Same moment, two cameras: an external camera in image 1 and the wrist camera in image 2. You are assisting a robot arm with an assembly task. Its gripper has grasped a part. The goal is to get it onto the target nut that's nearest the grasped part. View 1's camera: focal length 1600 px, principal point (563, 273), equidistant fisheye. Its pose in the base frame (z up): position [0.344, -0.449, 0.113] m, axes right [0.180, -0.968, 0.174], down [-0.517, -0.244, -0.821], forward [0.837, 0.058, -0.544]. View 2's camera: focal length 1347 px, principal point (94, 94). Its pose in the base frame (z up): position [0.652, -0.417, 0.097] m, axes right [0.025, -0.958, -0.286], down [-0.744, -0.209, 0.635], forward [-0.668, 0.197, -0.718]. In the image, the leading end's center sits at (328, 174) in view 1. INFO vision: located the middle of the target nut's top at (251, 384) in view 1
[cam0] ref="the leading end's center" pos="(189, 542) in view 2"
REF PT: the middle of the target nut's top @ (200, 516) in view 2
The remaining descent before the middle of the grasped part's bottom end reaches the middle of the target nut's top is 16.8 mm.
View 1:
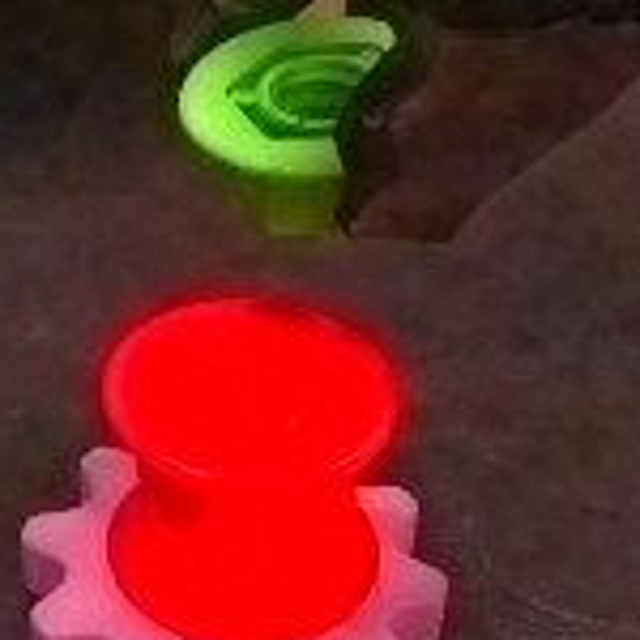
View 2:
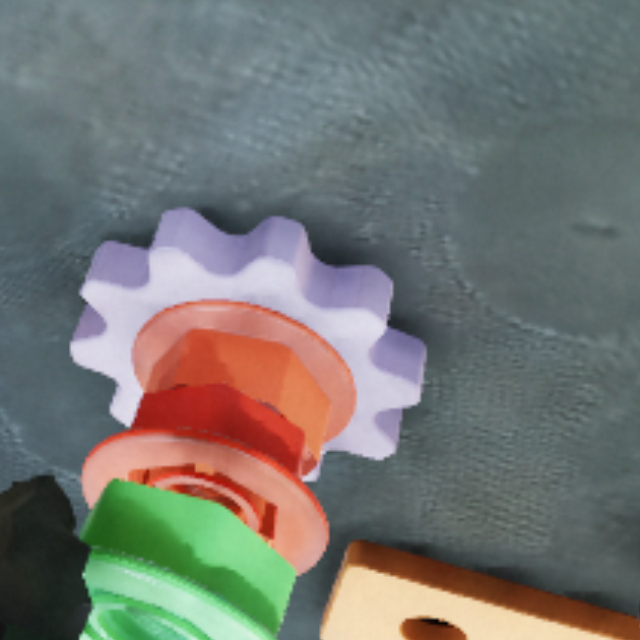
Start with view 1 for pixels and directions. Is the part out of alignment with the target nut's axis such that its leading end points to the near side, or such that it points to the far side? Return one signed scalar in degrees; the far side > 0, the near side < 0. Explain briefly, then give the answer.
Leading end at (328, 174)
10 mm back along its center line: (325, 106)
If it were straight, that would be at (336, 102)
The difference has a component of 3.4 px to the near side
At about 4.01 px/mm, that's 3.4 / 4.01 = 0.8 mm
Its rear end leans asin(0.8 / 10) = 5° that way, so its leading end points to the far side
So: 5
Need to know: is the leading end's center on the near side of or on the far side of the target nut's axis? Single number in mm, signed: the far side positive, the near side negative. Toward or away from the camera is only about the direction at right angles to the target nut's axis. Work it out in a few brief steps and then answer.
View 1: leading end at (328, 174), target nut at (251, 384)
View 2: leading end at (189, 542), target nut at (200, 516)
Let g be the gap along the axis, d the offset away from view 1's camera, and s the offset to the right in view 1
s ≈ 6.7 mm
In view 1 it looks 26.0 mm out along the axis: 0.78 g + 0.62 d - 0.01 s = 26.0
In view 2 it looks 3.2 mm out along the axis: 0.86 g - 0.49 d - 0.17 s = 3.2
Solving: g = 16.9 mm, d = 20.8 mm
So: 20.8
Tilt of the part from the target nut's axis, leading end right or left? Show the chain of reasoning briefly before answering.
Leading end at (328, 174)
10 mm back along its center line: (325, 106)
If it were straight, that would be at (336, 102)
The difference has a component of 11.3 px left
At about 8.43 px/mm, that's 11.3 / 8.43 = 1.3 mm
Its rear end leans asin(1.3 / 10) = 7° that way, so its leading end points right
So: Right
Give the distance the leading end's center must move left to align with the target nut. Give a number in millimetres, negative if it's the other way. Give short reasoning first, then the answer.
Leading end at (328, 174), target nut at (251, 384)
Gap along the axis ≈ 16.8 mm
Pushed straight on, it lands at (315, 287)
Its miss has a component of 55.0 px right
Scale that way ≈ 8.17 px/mm
Offset = 55.0 / 8.17 = 6.7 mm
So: 6.7
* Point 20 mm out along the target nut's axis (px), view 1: (263, 241)
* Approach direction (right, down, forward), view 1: [-0.17, 0.82, 0.54]
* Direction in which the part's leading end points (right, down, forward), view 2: [0.39, -0.69, 0.61]
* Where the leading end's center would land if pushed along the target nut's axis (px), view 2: (220, 426)
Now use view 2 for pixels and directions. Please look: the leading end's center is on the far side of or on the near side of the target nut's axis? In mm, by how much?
21.8 mm to the near side
